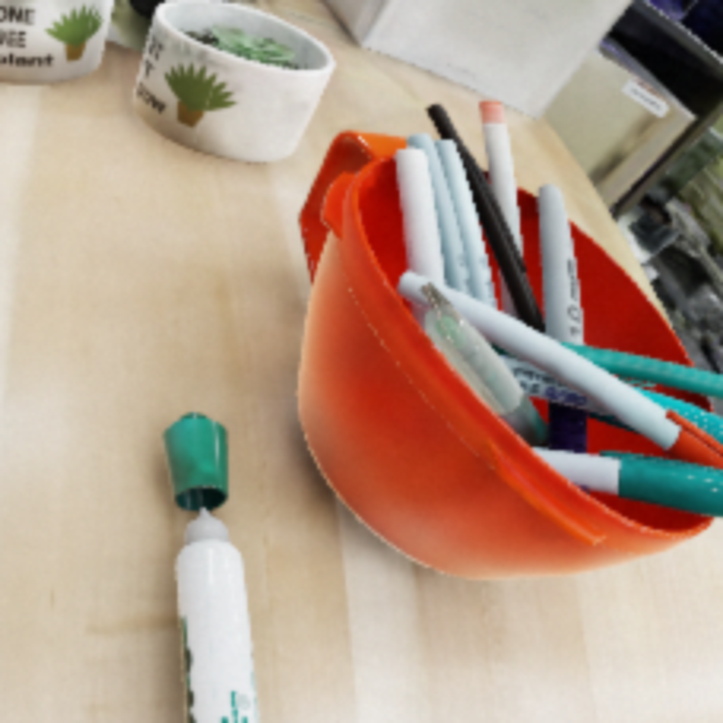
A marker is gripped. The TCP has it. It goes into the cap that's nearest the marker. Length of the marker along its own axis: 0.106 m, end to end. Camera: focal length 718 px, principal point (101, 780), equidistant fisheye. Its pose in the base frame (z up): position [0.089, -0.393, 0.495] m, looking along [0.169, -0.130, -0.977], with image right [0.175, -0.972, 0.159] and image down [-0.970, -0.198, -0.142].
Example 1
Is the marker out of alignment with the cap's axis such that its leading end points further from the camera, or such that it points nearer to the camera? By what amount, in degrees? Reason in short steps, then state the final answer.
If it were straight, the marker would be seen about 61° from end-on
It's seen about 56° from end-on
Its rear end leans 61 - 56 = 5° nearer to the camera, so its leading end points further from the camera
=> 5° further
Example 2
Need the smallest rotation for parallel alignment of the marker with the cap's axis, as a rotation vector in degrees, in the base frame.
[1, -5, 1]
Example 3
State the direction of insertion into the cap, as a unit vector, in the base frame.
[0.98, 0.21, 0.00]
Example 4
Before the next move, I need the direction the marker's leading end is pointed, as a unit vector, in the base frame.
[0.98, 0.19, -0.08]
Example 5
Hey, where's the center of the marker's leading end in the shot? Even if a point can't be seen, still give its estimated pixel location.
(203, 508)
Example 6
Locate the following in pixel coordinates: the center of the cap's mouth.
(201, 499)
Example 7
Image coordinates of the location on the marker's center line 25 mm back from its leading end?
(211, 588)
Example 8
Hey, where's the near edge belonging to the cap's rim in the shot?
(200, 486)
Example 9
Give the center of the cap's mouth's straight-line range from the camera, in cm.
20.5 cm
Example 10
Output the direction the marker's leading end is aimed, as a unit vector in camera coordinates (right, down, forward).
[-0.02, -0.98, 0.22]
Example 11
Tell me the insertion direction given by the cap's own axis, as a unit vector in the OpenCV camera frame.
[-0.03, -0.99, 0.13]
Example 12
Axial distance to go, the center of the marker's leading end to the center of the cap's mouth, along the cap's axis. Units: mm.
4.2 mm
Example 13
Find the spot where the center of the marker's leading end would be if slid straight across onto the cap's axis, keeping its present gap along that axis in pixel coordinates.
(202, 512)
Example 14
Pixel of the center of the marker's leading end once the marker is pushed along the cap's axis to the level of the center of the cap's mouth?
(202, 495)
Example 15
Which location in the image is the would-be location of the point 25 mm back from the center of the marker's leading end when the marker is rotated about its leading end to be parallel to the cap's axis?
(211, 591)
